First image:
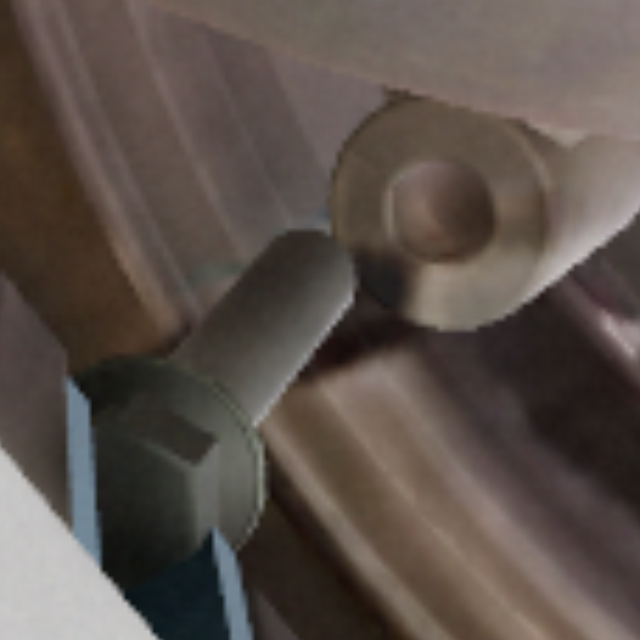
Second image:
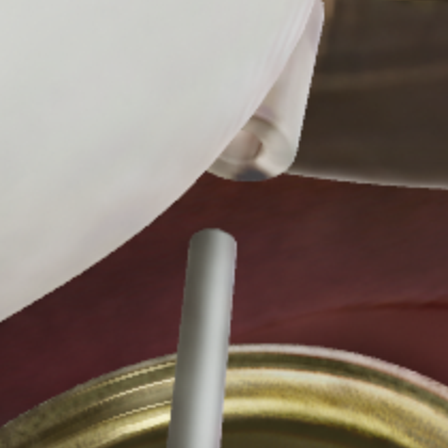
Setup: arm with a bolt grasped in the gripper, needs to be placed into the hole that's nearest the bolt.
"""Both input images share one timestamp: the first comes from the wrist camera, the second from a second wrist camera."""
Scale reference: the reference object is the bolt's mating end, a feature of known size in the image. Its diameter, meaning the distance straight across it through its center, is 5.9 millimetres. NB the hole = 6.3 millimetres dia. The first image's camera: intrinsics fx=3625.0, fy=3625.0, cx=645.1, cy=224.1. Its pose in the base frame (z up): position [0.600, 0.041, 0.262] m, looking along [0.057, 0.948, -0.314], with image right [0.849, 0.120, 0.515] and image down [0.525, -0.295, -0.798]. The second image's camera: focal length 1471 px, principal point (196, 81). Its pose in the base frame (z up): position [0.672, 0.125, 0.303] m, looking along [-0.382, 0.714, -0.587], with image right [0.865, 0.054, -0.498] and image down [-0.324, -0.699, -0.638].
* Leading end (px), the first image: (310, 272)
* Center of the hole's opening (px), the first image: (440, 214)
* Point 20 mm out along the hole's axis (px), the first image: (334, 287)
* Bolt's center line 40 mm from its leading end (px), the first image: (116, 508)
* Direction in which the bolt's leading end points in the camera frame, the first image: [0.15, -0.28, 0.95]
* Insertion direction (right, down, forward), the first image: [0.25, -0.21, 0.95]
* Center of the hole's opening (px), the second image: (236, 147)
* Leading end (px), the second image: (213, 240)
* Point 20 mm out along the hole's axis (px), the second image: (208, 276)
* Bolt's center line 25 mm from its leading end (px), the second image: (196, 414)
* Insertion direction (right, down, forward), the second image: [0.18, -0.74, 0.65]
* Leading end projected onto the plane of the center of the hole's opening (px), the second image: (229, 167)
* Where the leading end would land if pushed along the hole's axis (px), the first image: (373, 230)
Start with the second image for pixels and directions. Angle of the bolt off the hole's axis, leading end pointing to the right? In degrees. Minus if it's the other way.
-5.3
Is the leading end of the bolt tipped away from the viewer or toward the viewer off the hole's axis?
Away
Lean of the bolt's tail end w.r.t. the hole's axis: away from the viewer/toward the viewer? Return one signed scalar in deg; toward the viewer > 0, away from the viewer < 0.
+4.0
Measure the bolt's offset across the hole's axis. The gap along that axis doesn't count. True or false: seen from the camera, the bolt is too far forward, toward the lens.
False
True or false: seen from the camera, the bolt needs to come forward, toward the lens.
True
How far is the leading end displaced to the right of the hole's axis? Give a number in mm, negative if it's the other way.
0
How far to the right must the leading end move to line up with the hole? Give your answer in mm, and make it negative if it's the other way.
0
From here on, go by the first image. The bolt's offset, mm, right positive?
-4 mm
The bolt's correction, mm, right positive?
4 mm
